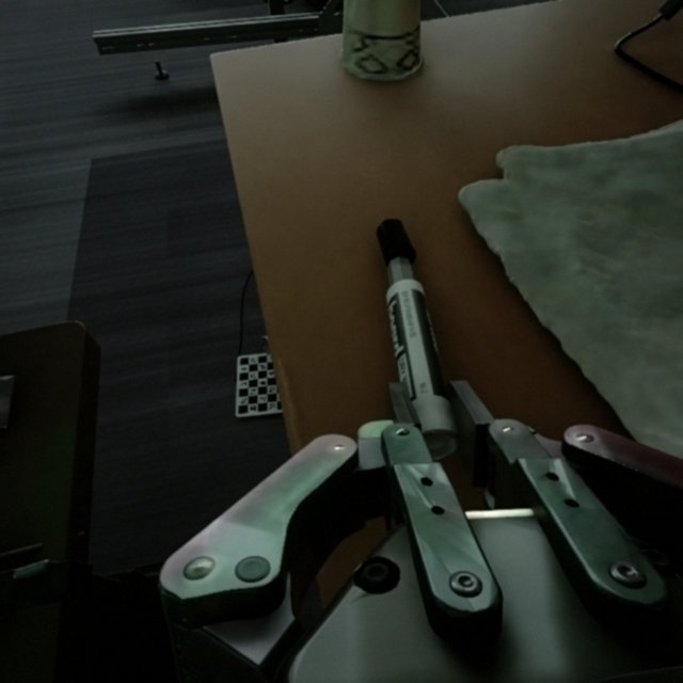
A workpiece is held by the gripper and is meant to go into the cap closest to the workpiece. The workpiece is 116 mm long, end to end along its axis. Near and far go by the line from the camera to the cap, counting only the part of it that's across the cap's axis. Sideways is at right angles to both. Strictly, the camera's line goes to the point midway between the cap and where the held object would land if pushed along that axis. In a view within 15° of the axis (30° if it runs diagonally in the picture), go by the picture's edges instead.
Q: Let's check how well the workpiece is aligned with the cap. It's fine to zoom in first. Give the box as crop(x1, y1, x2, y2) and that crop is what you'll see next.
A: crop(340, 240, 450, 350)
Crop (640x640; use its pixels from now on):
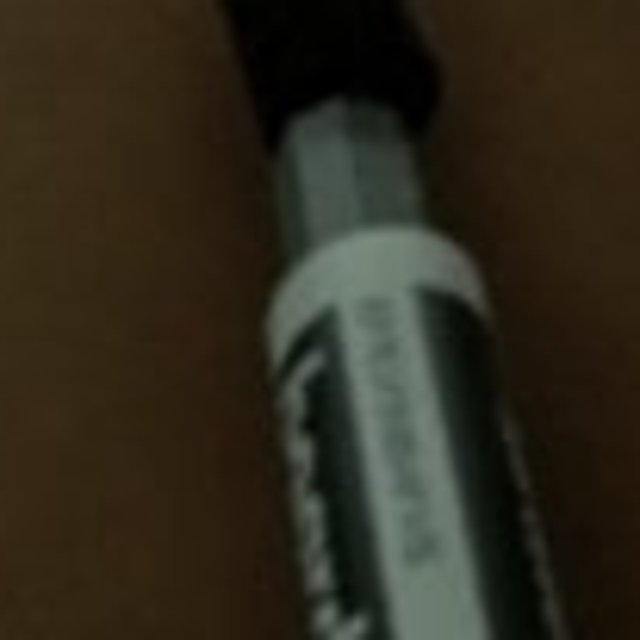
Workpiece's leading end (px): (345, 158)
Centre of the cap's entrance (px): (353, 113)
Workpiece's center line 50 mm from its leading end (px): (411, 498)
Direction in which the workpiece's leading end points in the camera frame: [-0.01, -0.66, 0.75]
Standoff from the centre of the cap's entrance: 3.7 mm
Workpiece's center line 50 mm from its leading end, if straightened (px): (507, 587)
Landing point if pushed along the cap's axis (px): (334, 130)
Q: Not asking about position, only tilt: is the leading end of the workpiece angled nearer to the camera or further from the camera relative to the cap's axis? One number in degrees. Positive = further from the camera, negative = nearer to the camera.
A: +16
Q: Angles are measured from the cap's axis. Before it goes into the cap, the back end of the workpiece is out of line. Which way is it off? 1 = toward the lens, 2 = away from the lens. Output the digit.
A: 1
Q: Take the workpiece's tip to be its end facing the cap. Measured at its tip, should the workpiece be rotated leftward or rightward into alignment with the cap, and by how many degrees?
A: Leftward, 5°
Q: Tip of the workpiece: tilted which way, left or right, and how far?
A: 5° to the right
